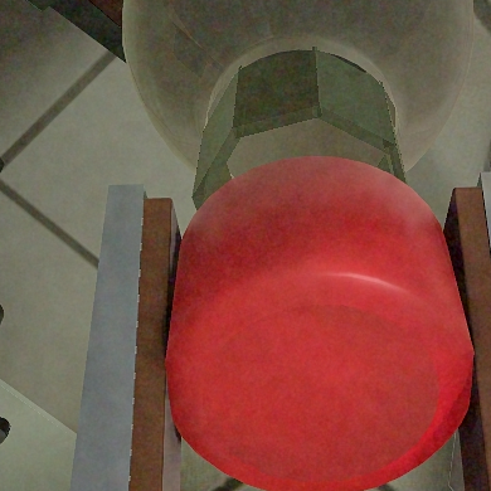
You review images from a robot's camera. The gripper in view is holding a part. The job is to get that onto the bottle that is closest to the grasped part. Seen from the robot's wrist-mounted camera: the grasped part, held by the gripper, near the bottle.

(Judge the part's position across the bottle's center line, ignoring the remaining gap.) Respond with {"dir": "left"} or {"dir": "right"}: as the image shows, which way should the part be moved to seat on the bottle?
{"dir": "left"}
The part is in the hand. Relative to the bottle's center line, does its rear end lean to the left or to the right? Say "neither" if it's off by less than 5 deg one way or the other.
neither
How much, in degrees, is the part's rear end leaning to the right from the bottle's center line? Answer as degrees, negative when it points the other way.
1.2
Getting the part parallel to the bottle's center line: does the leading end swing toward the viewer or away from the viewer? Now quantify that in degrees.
Away, 3.9 deg
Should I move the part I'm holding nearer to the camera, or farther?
I should move it nearer.
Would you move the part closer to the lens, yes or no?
Yes
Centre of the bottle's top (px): (305, 209)
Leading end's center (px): (312, 264)
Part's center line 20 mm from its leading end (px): (319, 378)
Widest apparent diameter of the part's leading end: 259 px
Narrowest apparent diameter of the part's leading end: 211 px
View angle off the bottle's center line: 28.6 deg
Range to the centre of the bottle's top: 12.3 cm
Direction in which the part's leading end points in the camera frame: [-0.04, -0.53, 0.85]
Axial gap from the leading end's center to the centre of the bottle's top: 1.8 mm
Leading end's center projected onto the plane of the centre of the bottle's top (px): (312, 256)
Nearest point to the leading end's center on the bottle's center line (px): (305, 217)
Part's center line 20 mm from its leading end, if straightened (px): (315, 368)
